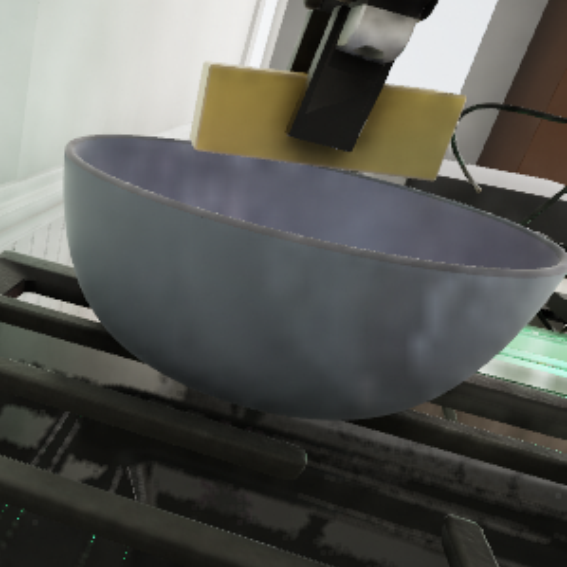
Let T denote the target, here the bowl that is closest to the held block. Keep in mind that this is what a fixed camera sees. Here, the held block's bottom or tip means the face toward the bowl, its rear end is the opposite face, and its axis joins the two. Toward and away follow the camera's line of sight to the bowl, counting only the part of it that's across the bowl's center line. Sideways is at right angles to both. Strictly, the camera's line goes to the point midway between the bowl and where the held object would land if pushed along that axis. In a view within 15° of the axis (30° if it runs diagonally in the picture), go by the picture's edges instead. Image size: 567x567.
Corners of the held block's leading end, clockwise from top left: (188, 138), (406, 166), (436, 182), (193, 150)
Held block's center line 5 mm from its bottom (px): (309, 144)
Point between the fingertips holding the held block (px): (307, 137)
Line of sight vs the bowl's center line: 83°
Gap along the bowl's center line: 10.1 mm
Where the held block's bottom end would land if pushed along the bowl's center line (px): (296, 187)
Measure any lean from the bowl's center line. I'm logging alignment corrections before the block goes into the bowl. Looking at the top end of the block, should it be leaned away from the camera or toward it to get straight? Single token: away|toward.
away
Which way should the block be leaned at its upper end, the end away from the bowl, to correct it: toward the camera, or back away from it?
Back away from it
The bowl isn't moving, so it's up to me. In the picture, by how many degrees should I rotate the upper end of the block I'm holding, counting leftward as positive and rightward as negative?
-2°
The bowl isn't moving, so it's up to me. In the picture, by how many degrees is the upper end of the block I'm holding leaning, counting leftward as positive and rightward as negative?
2°
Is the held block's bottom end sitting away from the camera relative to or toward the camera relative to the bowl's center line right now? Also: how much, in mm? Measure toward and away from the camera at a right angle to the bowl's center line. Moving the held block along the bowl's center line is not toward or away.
Hard to tell from this view: probably between 6.0 mm toward and 15.0 mm away. I'd look again from closer, or from another side.
